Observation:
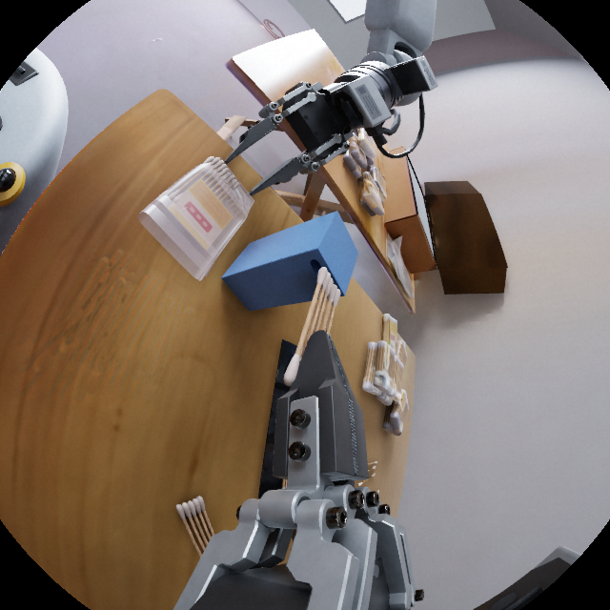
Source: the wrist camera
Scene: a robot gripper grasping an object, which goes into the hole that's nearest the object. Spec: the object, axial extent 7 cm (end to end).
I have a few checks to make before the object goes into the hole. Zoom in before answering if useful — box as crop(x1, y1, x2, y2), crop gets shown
crop(290, 230, 400, 340)
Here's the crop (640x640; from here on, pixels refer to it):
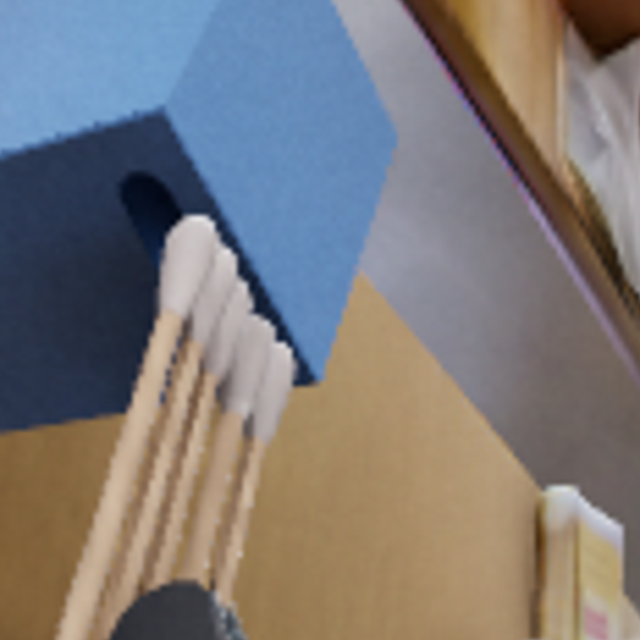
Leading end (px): [237, 287]
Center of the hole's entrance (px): [179, 259]
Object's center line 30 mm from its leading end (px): [175, 520]
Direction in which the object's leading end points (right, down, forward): [0.24, -0.70, 0.67]
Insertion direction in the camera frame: [0.33, -0.71, 0.62]
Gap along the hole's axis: 4.0 mm
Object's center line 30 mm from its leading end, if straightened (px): [142, 523]
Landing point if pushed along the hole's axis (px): [248, 260]
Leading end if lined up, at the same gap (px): [168, 285]

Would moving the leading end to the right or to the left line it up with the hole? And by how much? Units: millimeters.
Left, 6.3 mm

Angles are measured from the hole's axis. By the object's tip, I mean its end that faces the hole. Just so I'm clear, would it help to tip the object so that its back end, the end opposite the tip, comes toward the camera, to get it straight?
No

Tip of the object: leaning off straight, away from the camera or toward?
Away

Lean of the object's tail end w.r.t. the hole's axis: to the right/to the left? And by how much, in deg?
Right, 4 degrees

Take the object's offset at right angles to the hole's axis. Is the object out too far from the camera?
No

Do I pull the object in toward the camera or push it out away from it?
Push it out away from the camera, 3.4 mm.
